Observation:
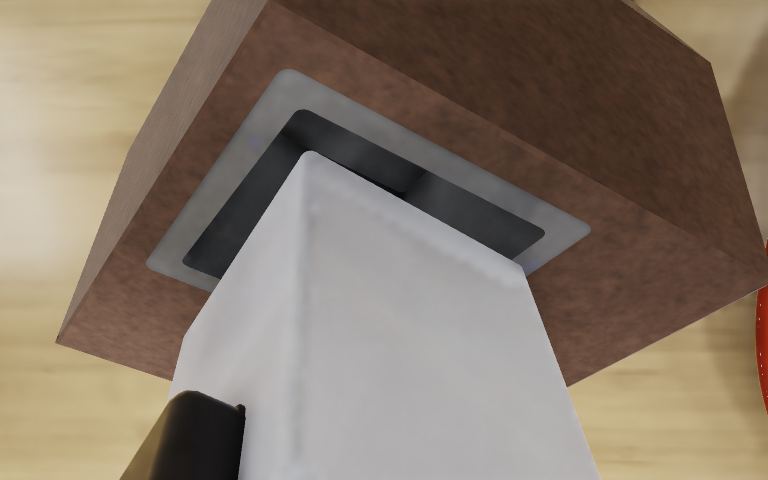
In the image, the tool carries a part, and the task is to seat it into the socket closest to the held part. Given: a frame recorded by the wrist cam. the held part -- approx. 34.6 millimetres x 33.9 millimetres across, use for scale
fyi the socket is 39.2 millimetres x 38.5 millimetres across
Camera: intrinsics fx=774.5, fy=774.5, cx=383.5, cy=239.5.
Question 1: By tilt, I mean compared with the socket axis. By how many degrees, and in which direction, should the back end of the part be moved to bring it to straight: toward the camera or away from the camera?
21°, away from the camera
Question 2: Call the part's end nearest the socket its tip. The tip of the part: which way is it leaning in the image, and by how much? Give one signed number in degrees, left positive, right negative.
5°
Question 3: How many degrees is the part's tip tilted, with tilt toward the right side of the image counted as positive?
-5°
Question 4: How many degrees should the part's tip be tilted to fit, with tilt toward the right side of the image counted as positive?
5°
